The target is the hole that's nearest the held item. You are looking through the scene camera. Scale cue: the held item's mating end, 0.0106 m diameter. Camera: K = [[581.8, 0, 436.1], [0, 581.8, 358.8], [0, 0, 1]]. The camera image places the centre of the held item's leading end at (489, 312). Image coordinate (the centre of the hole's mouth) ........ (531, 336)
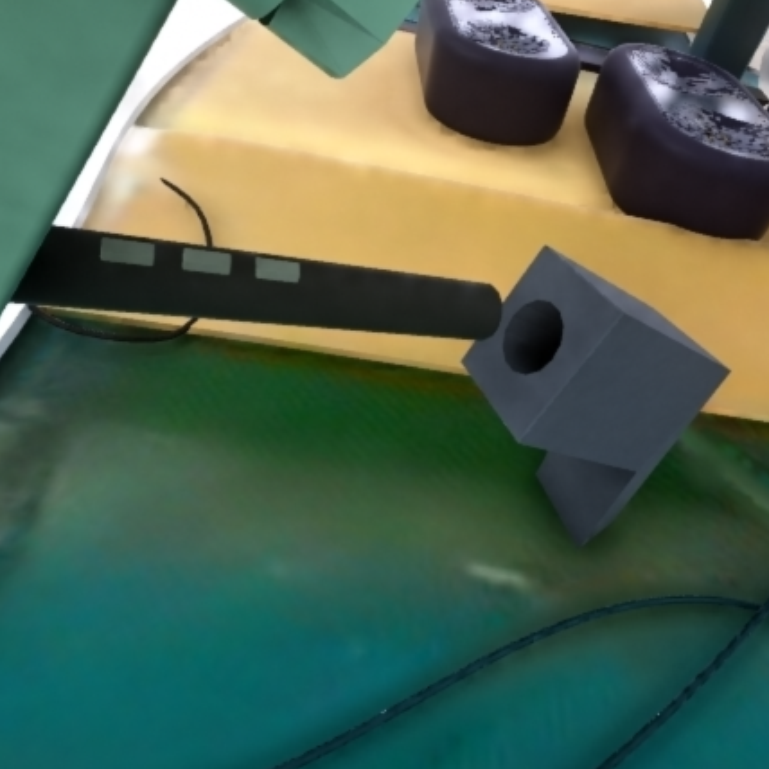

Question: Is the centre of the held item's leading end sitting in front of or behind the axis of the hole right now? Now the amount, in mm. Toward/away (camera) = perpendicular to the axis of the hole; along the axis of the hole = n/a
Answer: in front, 1 mm
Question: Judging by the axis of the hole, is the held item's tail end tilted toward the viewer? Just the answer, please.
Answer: no
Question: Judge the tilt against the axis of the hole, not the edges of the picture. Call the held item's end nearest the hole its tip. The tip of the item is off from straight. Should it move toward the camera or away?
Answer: away
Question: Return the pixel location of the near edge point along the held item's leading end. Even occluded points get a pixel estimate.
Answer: (504, 320)
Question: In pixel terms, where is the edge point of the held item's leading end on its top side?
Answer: (495, 283)
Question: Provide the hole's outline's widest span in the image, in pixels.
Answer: 78 px
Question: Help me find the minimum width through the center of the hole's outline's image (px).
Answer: 55 px
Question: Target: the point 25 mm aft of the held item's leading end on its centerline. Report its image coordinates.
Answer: (359, 298)
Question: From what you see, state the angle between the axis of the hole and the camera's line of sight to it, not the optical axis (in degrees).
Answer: 44 degrees
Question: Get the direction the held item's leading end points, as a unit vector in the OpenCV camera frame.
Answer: [0.89, 0.05, 0.46]
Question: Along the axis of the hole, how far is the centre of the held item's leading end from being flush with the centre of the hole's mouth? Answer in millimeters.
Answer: 14 mm
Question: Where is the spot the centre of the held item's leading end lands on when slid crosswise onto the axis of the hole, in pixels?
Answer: (483, 316)
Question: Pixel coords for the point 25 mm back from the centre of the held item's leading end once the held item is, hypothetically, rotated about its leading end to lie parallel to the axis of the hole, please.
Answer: (379, 264)
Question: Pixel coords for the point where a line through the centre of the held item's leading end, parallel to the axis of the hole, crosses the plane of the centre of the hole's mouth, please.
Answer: (538, 333)
